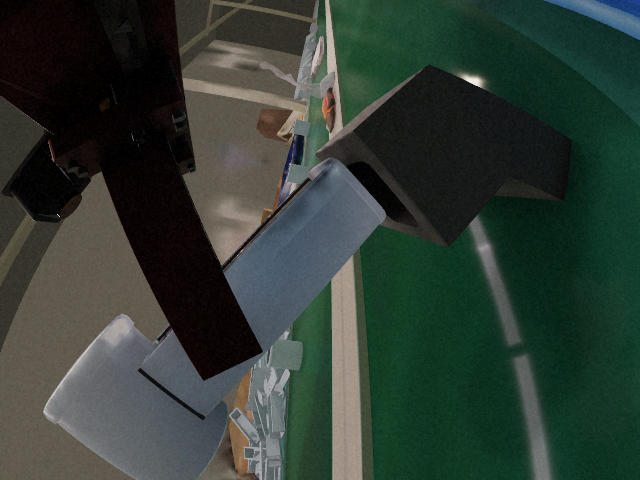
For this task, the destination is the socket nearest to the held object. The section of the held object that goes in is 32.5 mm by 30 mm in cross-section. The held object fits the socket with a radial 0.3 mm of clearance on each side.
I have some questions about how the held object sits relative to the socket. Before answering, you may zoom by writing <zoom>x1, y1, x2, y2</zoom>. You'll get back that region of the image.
<zoom>150, 80, 490, 420</zoom>
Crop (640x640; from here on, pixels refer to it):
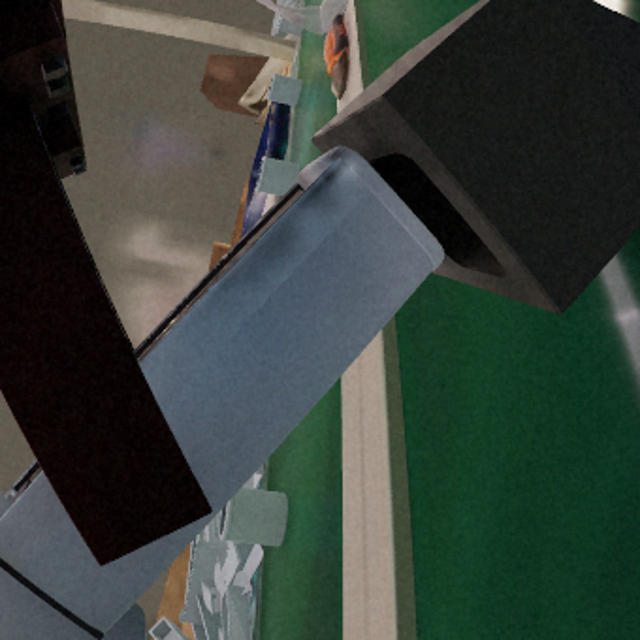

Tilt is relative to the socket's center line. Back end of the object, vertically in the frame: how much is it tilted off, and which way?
3°, down

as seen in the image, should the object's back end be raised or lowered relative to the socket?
it should be raised.

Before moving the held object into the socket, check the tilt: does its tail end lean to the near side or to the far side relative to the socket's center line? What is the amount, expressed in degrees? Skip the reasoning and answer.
Near side, 12°

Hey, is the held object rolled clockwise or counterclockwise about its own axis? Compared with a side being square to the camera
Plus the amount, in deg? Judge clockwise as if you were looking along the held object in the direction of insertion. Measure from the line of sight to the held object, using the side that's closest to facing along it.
Clockwise, 12°

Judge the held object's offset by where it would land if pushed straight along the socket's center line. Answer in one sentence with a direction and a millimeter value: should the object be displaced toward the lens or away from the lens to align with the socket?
It should be displaced 6.7 mm toward the lens.

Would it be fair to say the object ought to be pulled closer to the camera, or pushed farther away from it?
pulled
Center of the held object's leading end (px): [372, 209]
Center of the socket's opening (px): [434, 215]
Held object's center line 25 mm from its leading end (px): [296, 291]
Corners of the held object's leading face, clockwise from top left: [301, 168], [347, 138], [455, 258], [391, 265]
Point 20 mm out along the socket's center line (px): [366, 282]
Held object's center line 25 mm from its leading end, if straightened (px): [290, 289]
